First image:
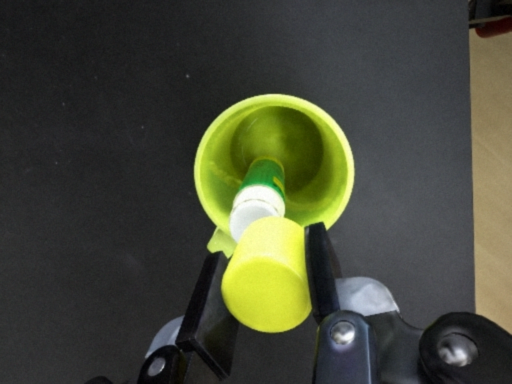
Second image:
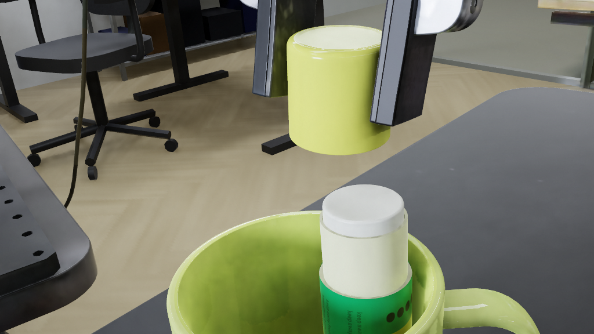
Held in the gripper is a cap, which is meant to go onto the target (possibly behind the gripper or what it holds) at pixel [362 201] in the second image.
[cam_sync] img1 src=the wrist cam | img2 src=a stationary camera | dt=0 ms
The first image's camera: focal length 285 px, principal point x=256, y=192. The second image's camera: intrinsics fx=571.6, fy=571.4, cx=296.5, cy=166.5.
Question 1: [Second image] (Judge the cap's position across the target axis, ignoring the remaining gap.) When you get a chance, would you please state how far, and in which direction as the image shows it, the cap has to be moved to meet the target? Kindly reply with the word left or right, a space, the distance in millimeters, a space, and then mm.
right 6.3 mm
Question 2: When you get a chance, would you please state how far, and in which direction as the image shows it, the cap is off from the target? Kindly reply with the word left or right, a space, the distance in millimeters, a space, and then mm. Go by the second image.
left 6.3 mm
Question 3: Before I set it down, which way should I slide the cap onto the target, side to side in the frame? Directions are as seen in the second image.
Right
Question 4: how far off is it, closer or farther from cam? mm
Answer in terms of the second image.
farther, 8.7 mm
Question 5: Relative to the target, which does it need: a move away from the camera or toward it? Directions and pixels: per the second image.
toward
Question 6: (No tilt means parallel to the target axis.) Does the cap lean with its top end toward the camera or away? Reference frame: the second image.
toward
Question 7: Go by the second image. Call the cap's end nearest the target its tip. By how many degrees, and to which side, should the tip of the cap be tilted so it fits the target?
3° to the right
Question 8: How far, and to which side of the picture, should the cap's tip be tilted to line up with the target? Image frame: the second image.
3° to the right
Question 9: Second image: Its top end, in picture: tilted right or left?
right
